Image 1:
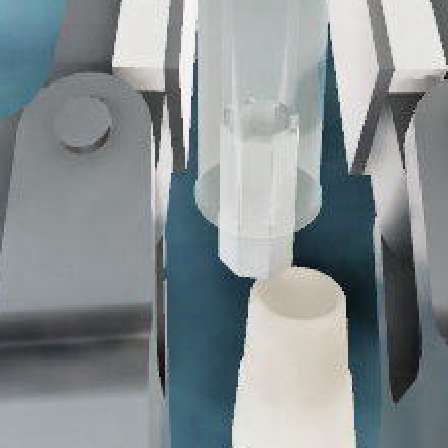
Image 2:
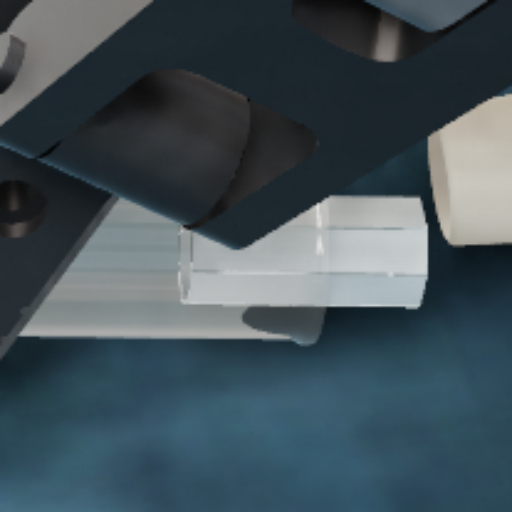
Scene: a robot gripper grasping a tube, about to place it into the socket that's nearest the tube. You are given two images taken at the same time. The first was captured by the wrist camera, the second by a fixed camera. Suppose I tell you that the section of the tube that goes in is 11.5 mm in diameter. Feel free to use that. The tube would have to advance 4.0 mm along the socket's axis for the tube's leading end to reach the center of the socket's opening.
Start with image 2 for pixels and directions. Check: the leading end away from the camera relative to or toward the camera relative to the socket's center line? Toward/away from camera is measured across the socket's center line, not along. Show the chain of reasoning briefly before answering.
Image 2: leading end at [414, 252], socket at [439, 178]
Image 1: leading end at [256, 250], socket at [297, 292]
Let g be the gap along the axis, d the offset away from image 2's camera, and s the offset downward in image 2
s ≈ 7.4 mm
In image 2 it looks 3.6 mm out along the axis: 0.99 g + 0.14 d = 3.6
In image 1 it looks -6.8 mm across the axis (right is positive): 0.72 d - 0.7 s = -6.8
Solving: g = 4.0 mm, d = -2.3 mm
=> toward

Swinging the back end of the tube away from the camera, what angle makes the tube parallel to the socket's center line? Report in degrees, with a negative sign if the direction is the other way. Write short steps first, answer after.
If it were straight, the tube would be seen about 83° from end-on
It's seen about 77° from end-on
Its back end leans 83 - 77 = 6° toward the camera, so its leading end points away from the camera
=> 6

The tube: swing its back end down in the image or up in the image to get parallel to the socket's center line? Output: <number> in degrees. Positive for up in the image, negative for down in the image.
-8
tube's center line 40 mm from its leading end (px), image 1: [262, 25]
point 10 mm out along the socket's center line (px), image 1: [299, 232]
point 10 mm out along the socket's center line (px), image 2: [346, 189]
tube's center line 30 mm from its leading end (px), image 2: [131, 248]
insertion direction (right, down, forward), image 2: [0.99, -0.13, -0.02]
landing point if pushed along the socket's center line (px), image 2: [451, 247]
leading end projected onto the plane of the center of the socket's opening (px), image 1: [256, 273]

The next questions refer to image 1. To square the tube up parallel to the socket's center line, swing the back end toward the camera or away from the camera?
away
